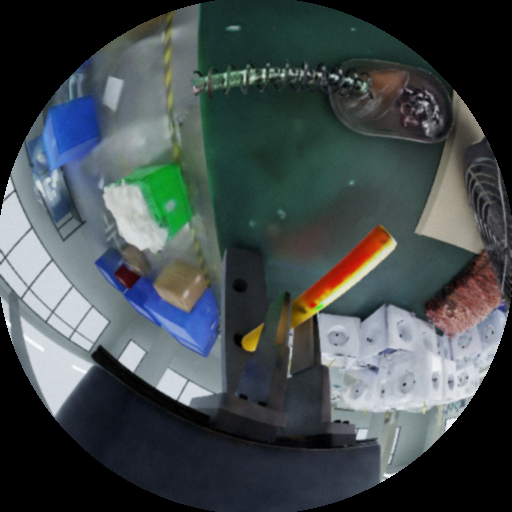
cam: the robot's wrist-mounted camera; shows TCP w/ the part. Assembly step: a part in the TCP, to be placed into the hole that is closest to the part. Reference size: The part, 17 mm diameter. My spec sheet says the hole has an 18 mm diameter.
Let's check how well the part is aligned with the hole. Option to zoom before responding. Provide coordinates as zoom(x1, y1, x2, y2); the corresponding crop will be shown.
zoom(180, 310, 280, 410)
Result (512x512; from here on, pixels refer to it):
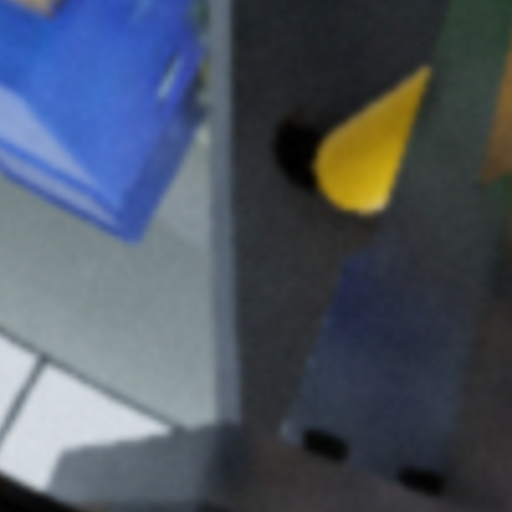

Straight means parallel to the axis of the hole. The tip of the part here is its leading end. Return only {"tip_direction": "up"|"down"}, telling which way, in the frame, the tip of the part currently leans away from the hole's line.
{"tip_direction": "down"}

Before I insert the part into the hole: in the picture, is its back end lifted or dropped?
Lifted

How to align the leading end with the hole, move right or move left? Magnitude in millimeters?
left, 5 mm

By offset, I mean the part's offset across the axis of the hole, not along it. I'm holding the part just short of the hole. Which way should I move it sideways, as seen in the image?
Left.

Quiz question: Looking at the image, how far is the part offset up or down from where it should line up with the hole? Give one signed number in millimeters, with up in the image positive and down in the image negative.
-6 mm

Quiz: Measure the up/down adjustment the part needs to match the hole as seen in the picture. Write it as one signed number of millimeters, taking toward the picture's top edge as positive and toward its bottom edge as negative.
+6 mm

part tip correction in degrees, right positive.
16

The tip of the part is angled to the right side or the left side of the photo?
It is angled to the left side.
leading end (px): (350, 173)
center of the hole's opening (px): (318, 147)
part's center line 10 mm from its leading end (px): (379, 156)
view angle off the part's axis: 39°
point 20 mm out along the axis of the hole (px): (347, 125)

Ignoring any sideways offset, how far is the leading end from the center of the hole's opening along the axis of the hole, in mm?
Hard to tell from this far: probably 0 to 18 mm. A closer look would settle it.
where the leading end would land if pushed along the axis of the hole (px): (341, 179)
